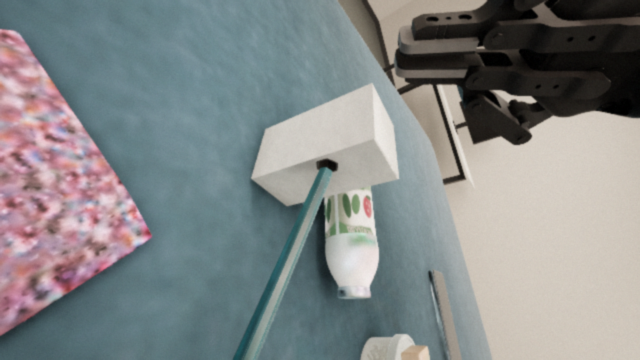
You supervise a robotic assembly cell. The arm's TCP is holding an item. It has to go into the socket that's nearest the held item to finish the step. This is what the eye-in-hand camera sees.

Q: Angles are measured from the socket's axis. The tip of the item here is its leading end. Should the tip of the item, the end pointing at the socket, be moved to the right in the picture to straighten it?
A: No
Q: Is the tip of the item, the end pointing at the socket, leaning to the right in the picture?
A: Yes
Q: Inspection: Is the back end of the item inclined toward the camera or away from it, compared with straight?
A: The back end is inclined 5° toward the camera.
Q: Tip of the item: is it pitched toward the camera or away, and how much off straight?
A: Away, 5°
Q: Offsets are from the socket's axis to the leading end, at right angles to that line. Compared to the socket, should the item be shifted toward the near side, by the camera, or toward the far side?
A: Toward the far side, 2.5 mm.
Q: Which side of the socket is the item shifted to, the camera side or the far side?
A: The camera side, 2.5 mm.
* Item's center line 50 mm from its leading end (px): [288, 258]
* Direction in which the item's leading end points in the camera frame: [0.31, -0.71, 0.63]
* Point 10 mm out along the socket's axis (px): [325, 181]
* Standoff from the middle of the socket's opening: 5.5 mm
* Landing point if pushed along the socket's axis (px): [327, 163]
